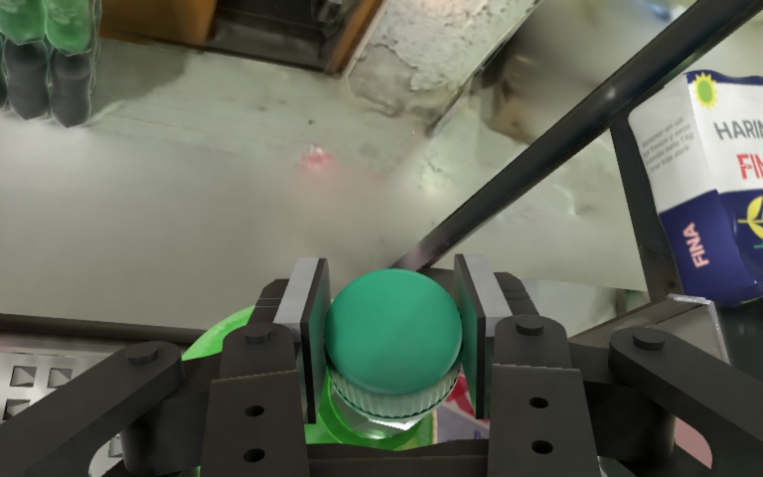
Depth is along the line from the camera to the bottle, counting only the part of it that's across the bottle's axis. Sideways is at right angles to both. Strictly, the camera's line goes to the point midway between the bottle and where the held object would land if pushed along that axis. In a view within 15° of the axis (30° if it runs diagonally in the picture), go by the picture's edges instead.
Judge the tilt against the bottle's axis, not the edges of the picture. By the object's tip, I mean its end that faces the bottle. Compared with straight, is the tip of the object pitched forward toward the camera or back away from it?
The tip is pitched back away from the camera.
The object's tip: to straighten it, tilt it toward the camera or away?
Toward, by 17.8°.
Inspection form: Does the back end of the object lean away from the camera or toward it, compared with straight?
The back end leans 17.8° toward the camera.
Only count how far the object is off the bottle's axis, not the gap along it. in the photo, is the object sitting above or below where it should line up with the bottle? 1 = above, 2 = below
1
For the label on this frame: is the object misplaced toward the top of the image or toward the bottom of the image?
Top
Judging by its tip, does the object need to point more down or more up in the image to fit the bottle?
up
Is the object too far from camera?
No
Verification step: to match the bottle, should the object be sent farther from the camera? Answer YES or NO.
YES
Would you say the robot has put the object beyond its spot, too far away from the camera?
No
